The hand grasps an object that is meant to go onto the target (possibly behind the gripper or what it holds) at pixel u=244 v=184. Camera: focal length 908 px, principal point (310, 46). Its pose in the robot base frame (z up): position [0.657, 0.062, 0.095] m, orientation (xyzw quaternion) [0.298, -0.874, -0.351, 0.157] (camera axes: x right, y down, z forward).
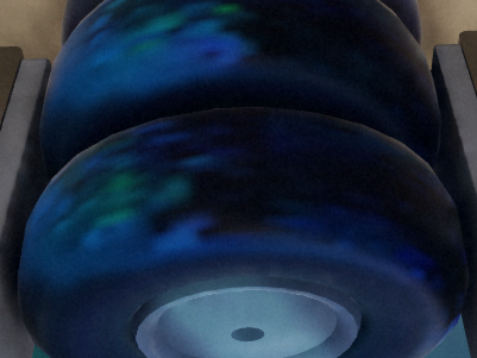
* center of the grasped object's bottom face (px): (246, 213)
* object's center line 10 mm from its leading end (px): (247, 301)
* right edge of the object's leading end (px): (436, 208)
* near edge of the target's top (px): (241, 55)
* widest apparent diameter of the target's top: 370 px
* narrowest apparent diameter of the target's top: 224 px
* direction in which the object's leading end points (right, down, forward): [-0.06, -0.75, 0.66]
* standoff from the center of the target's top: 2.6 mm
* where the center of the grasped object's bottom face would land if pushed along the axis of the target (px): (246, 192)
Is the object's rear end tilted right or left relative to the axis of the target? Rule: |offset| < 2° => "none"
none
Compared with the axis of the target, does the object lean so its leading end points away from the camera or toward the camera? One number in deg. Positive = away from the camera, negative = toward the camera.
-4
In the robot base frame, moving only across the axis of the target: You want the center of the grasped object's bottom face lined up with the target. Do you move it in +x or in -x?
+x
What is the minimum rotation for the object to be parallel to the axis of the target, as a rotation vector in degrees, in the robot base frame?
[3, 2, 0]
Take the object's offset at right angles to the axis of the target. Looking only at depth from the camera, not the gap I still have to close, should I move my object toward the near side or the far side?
Toward the near side.
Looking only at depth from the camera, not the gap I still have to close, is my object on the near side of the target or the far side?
It's on the far side.
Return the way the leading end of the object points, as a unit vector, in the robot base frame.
[0.03, -0.06, -1.00]
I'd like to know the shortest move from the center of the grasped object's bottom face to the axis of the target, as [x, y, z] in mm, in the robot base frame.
[1.1, -1.1, 0.0]
